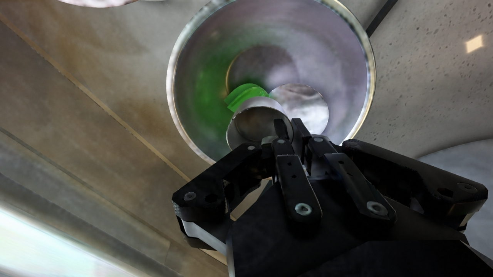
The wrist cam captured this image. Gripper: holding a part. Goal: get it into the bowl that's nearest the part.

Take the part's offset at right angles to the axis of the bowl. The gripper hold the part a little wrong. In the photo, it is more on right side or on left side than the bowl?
Left side

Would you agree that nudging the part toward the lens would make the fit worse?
No
